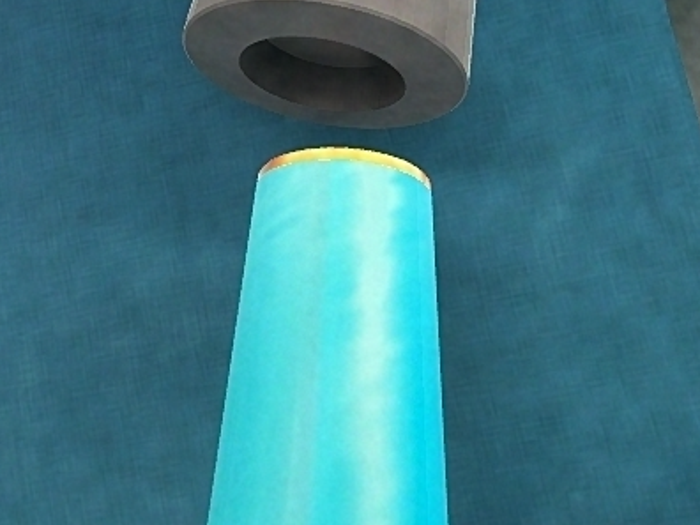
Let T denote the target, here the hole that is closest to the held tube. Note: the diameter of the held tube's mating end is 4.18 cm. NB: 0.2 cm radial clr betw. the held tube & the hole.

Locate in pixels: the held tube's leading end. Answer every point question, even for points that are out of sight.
(342,185)
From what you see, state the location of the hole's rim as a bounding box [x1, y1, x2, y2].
[239, 36, 405, 111]
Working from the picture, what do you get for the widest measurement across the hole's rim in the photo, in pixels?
169
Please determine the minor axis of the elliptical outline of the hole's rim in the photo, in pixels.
69
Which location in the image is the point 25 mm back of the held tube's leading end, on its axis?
(337,291)
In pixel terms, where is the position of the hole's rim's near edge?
(324,39)
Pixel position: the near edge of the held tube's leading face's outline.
(351,146)
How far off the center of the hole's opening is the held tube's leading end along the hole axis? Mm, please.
28.5 mm
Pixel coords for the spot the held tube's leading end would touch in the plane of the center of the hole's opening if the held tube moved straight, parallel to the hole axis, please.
(360,80)
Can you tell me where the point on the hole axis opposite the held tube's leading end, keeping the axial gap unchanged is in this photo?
(301,180)
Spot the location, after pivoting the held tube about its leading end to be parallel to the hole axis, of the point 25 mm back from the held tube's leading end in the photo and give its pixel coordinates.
(325,291)
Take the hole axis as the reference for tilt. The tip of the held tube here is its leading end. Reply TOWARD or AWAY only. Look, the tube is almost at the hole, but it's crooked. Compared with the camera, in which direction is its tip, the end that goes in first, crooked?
AWAY
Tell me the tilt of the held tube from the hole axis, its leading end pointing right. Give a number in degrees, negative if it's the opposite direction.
-6
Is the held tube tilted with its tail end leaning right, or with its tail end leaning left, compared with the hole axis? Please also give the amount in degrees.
6° right
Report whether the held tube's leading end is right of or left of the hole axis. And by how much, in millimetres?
10.4 mm right
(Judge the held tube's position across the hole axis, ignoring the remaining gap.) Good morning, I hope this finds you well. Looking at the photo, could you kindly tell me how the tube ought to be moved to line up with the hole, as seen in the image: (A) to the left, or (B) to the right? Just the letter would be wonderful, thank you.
A
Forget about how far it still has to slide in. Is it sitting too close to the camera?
Yes
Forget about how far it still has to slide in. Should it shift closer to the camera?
No
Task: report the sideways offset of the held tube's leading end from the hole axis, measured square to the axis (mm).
11.2
